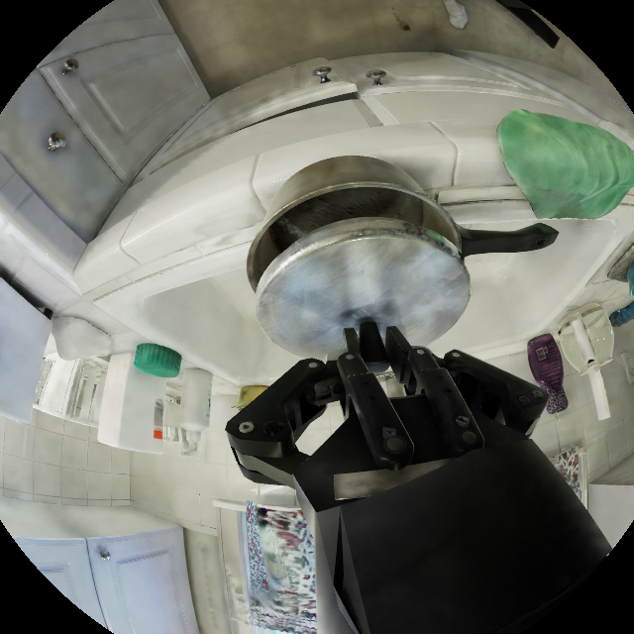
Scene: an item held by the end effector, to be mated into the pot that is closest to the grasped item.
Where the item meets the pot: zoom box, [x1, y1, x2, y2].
[210, 90, 560, 440]
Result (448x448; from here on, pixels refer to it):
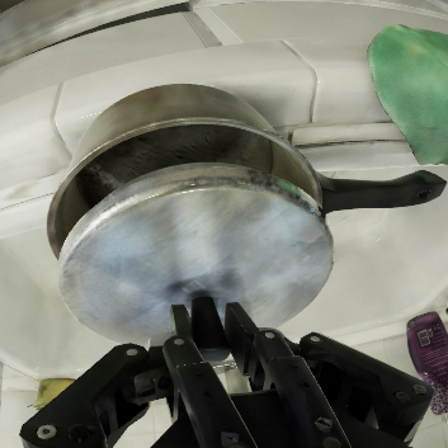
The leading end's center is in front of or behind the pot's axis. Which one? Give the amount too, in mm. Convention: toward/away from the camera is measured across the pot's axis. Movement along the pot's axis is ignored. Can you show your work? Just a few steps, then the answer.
Leading end at (195, 261), pot at (188, 239)
Gap along the axis ≈ 8.0 mm
Pushed straight in, it lands at (193, 250)
Its miss has a component of 12.2 px away from the viewer
Scale that way ≈ 1.0 px/mm
Offset = 12.2 / 1.0 = 12.2 mm
=> behind, 12.2 mm
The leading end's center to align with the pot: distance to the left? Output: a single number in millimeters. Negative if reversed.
1.7
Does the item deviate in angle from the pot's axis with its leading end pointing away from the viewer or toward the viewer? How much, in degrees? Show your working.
If it were straight, the item would be seen about 57° from end-on
It's seen about 52° from end-on
Its tail end leans 57 - 52 = 5° toward the viewer, so its leading end points away from the viewer
=> away, 5°
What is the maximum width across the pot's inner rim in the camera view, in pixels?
268 px
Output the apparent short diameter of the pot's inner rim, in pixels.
174 px
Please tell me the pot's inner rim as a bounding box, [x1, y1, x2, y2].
[51, 124, 317, 301]
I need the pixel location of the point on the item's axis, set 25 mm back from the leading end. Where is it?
(201, 297)
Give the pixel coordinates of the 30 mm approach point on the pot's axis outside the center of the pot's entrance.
(196, 284)
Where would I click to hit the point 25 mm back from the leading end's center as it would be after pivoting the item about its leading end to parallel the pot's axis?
(201, 299)
